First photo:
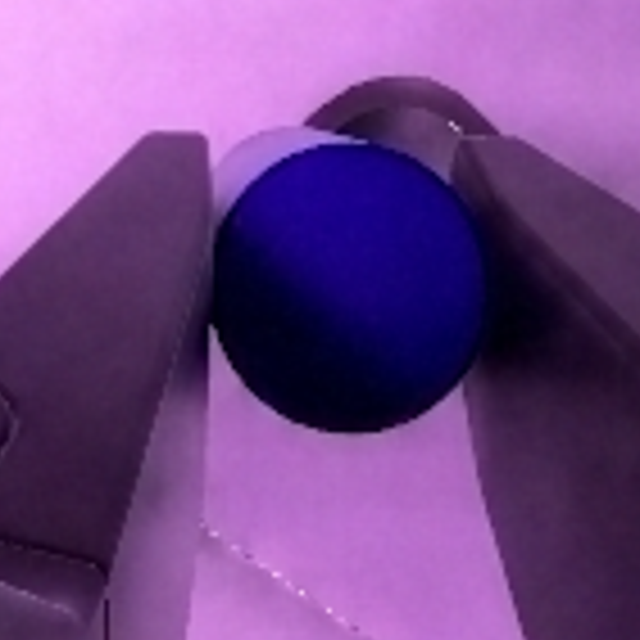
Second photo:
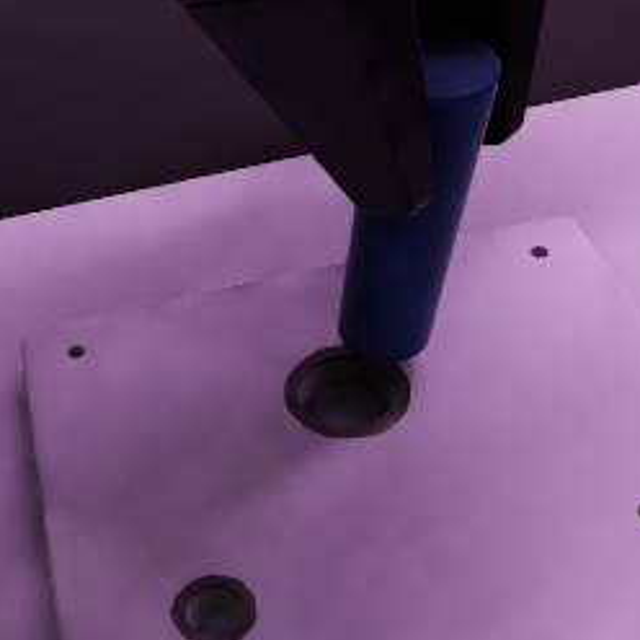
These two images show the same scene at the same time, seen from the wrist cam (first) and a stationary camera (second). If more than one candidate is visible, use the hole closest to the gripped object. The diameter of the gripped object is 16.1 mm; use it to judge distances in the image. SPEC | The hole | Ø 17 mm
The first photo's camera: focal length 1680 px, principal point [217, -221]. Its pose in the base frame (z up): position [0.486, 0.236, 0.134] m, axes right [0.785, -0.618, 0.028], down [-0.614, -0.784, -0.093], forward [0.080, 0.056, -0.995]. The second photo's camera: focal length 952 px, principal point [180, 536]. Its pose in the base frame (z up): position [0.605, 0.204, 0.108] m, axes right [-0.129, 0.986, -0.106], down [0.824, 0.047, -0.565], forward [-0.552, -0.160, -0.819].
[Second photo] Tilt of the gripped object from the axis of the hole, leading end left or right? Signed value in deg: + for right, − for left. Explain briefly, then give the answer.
Leading end at [383, 329]
30 mm back along its center line: [412, 186]
If it were straight, that would be at [397, 178]
The difference has a component of 15.9 px right
At about 6.95 px/mm, that's 15.9 / 6.95 = 2.3 mm
Its rear end leans asin(2.3 / 30) = 4° that way, so its leading end points left
So: -4
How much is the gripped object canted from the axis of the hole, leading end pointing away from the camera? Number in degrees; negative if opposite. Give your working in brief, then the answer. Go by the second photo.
If it were straight, the gripped object would be seen about 47° from end-on
It's seen about 44° from end-on
Its rear end leans 47 - 44 = 3° closer to the camera, so its leading end points farther from the camera
So: 3
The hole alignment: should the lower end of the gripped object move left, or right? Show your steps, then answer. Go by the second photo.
Leading end at [383, 329], hole at [346, 390]
Gap along the axis ≈ 6.6 mm
Pushed straight in, it lands at [380, 356]
Its miss has a component of 32.0 px right
Scale that way ≈ 5.73 px/mm
Offset = 32.0 / 5.73 = 5.6 mm
So: Left
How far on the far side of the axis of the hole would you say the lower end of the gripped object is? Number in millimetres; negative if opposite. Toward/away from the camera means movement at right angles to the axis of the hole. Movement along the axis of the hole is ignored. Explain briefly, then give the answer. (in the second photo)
Leading end at [383, 329], hole at [346, 390]
Gap along the axis ≈ 6.6 mm
Pushed straight in, it lands at [380, 356]
Its miss has a component of 34.7 px farther from the camera
Scale that way ≈ 4.14 px/mm
Offset = 34.7 / 4.14 = 8.4 mm
So: 8.4
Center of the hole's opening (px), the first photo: [398, 203]
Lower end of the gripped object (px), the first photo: [291, 221]
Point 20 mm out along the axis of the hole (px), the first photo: [434, 244]
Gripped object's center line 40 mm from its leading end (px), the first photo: [336, 269]
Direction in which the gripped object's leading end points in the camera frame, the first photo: [-0.03, 0.19, 0.98]
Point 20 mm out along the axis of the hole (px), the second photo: [351, 302]
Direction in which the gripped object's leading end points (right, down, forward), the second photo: [0.04, 0.51, 0.86]
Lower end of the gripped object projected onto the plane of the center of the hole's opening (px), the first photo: [286, 209]
